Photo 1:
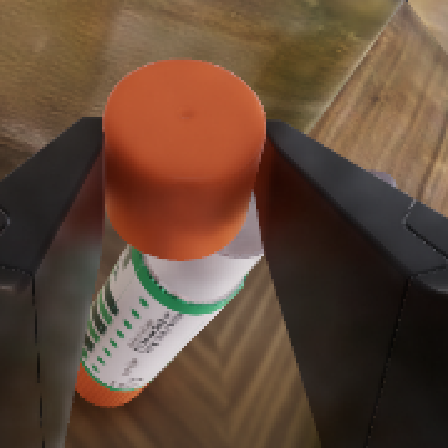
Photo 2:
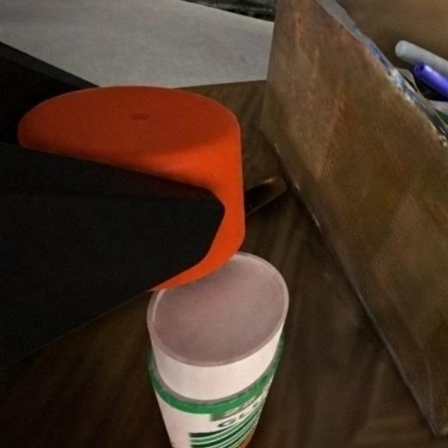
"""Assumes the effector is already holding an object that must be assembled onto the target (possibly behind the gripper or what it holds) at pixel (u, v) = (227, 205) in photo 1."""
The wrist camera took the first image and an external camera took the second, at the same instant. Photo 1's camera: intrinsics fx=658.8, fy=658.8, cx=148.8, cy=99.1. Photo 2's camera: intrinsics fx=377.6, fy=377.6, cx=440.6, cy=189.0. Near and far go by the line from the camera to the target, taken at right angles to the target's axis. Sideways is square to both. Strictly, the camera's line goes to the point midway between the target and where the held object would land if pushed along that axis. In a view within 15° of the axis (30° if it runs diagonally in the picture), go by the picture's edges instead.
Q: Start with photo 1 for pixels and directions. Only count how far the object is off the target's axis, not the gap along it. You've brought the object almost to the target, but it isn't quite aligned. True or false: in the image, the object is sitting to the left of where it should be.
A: True
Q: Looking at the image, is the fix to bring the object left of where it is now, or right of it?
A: The fix is to bring it right.
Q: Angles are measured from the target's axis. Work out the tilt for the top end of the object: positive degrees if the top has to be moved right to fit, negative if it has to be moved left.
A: +14°
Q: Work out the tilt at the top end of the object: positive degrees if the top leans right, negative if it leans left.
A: -14°
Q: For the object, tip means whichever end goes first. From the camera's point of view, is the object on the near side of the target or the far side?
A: The near side.
